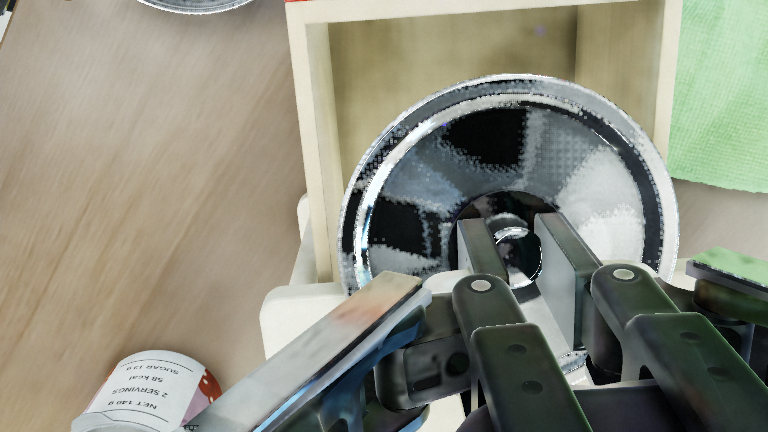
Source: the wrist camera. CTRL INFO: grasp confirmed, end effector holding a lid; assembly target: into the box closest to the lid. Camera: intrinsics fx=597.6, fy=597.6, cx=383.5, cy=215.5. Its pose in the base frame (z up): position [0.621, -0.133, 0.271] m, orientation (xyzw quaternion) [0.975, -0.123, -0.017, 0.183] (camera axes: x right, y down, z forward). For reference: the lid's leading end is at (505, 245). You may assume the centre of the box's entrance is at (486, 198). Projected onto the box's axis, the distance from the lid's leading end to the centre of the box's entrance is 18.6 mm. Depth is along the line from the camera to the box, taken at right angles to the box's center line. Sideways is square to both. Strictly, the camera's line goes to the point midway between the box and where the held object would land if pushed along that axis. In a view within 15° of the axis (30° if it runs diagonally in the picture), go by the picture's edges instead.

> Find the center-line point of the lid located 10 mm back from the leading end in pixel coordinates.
(512, 256)
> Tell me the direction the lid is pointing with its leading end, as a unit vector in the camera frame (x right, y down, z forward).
[0.00, -0.25, 0.97]
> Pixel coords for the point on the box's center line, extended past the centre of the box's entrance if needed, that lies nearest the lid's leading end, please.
(497, 219)
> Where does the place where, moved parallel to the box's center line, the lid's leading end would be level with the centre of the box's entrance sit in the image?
(493, 222)
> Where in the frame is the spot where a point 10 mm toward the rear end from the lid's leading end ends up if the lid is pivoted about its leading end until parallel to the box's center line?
(512, 260)
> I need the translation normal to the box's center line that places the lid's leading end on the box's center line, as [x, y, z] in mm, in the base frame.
[-0.8, 8.7, 0.0]
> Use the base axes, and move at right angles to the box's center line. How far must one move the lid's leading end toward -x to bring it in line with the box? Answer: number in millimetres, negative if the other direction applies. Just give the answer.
0.8
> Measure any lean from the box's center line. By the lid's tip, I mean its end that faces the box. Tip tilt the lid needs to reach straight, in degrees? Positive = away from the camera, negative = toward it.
-6°
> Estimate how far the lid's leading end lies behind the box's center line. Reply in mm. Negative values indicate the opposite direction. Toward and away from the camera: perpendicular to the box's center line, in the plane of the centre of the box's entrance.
8.7
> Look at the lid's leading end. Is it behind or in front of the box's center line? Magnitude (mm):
behind, 8.7 mm
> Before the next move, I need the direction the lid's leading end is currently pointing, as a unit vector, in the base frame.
[-0.02, -0.11, -0.99]
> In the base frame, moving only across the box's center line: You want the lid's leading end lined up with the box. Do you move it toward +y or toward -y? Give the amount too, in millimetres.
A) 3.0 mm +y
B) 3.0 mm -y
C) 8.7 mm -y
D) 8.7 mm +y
D
